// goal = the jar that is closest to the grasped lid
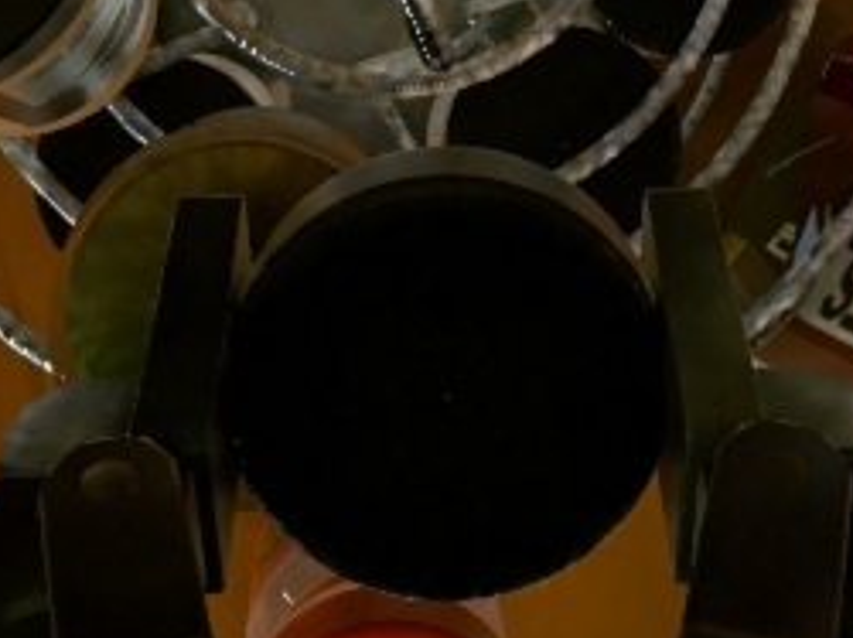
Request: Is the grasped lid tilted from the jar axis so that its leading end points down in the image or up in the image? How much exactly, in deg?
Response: 11° up

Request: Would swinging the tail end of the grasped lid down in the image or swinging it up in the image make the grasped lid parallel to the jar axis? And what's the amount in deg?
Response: 11° up

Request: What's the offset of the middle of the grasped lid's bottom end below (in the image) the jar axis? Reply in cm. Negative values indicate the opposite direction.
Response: +0.22

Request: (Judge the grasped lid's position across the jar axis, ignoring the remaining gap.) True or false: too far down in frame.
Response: True
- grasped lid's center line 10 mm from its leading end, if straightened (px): [455, 367]
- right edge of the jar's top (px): [403, 306]
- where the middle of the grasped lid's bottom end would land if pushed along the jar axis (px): [435, 325]
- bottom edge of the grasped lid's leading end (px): [447, 547]
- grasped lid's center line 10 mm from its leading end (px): [447, 386]
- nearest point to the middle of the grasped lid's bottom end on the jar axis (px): [233, 333]
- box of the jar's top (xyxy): [78, 148, 400, 469]
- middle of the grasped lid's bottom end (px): [447, 350]
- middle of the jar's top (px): [240, 308]
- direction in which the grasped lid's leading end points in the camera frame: [-0.01, -0.17, 0.99]

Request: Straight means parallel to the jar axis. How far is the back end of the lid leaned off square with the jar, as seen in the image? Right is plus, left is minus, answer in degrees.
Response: -4°

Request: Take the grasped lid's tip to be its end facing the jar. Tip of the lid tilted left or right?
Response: Right
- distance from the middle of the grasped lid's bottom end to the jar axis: 2.26 cm
